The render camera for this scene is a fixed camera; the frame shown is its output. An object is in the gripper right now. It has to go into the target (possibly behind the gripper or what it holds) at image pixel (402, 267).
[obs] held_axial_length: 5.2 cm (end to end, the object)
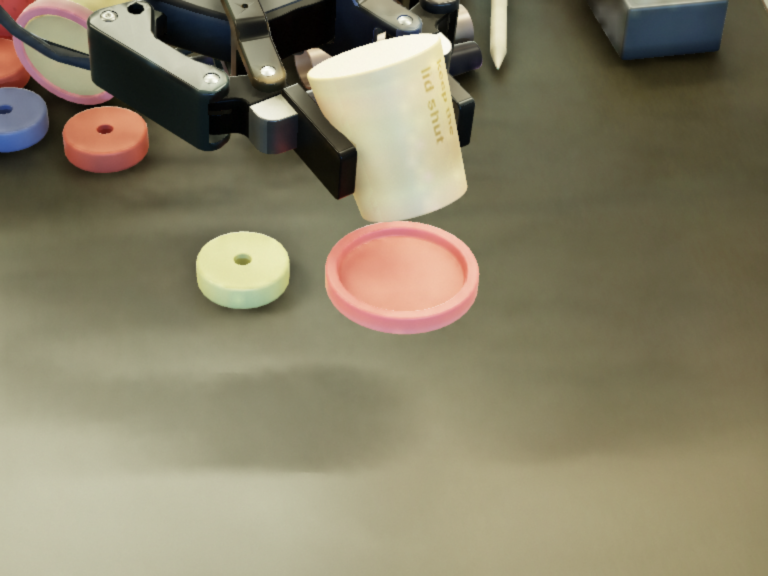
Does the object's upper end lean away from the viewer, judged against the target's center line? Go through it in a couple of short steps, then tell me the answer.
If it were straight, the object would be seen about 53° from end-on
It's seen about 74° from end-on
Its upper end leans 74 - 53 = 21° away from the viewer, so its lower end points toward the viewer
So: yes

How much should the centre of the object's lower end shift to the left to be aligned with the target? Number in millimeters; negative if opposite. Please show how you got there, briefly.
Lower end at (414, 201), target at (402, 267)
Gap along the axis ≈ 28.1 mm
Pushed straight in, it lands at (411, 265)
Its miss has a component of 8.9 px to the right
Scale that way ≈ 2.84 px/mm
Offset = 8.9 / 2.84 = 3.1 mm
So: 3.1

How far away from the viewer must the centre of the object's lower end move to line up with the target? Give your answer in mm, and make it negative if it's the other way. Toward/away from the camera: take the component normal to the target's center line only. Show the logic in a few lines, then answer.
Lower end at (414, 201), target at (402, 267)
Gap along the axis ≈ 28.1 mm
Pushed straight in, it lands at (411, 265)
Its miss has a component of 2.9 px away from the viewer
Scale that way ≈ 1.81 px/mm
Offset = 2.9 / 1.81 = 1.6 mm
So: -1.6

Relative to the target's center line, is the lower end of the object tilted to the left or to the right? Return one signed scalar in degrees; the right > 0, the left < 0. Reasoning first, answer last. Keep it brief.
Lower end at (414, 201)
50 mm back along its center line: (375, 62)
If it were straight, that would be at (421, 78)
The difference has a component of 47.4 px to the left
At about 3.06 px/mm, that's 47.4 / 3.06 = 15.5 mm
Its upper end leans asin(15.5 / 50) = 18° that way, so its lower end points to the right
So: 18

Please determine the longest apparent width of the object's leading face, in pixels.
110

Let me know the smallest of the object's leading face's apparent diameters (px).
31

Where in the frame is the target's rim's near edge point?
(399, 310)

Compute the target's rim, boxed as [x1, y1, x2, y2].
[338, 227, 466, 310]

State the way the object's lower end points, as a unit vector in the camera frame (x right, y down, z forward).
[0.27, 0.91, 0.32]
